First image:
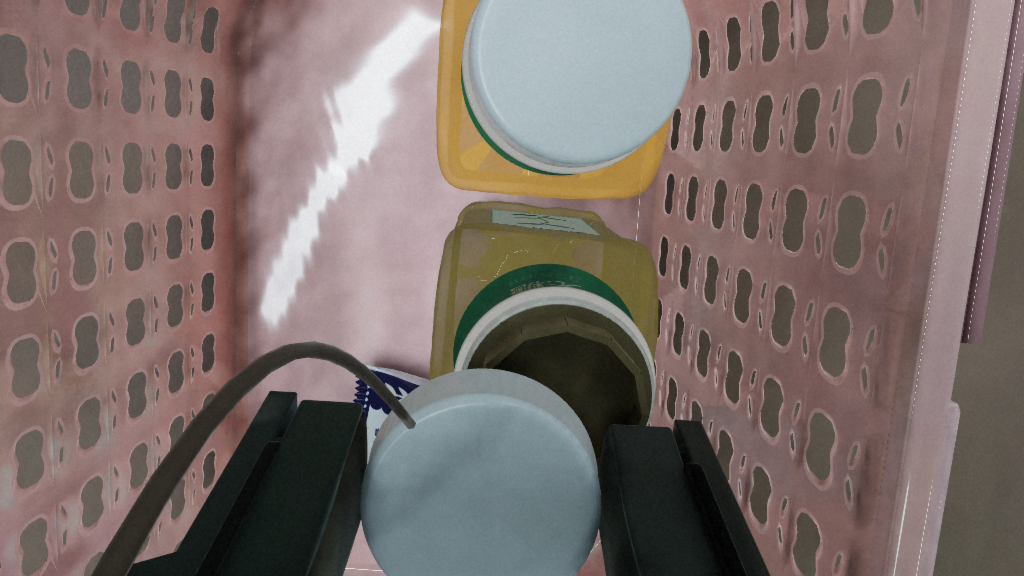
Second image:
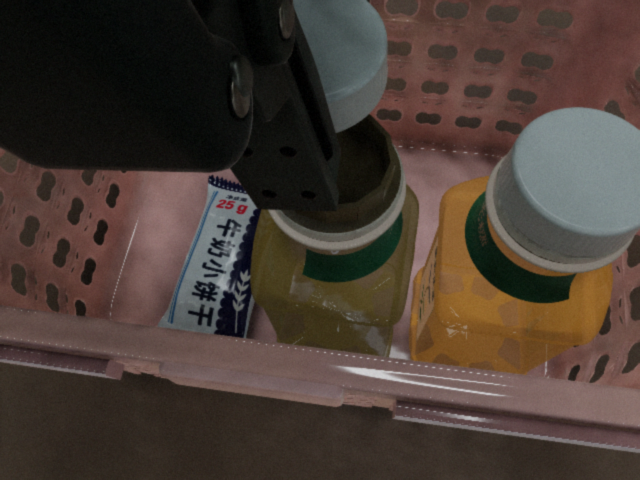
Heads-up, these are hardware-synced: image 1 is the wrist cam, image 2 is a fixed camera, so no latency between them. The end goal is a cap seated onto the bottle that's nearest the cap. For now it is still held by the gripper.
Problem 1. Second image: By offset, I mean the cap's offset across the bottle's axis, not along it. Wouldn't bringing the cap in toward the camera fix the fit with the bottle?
Yes
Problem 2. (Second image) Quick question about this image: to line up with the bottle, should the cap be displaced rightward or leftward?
It should be displaced rightward.
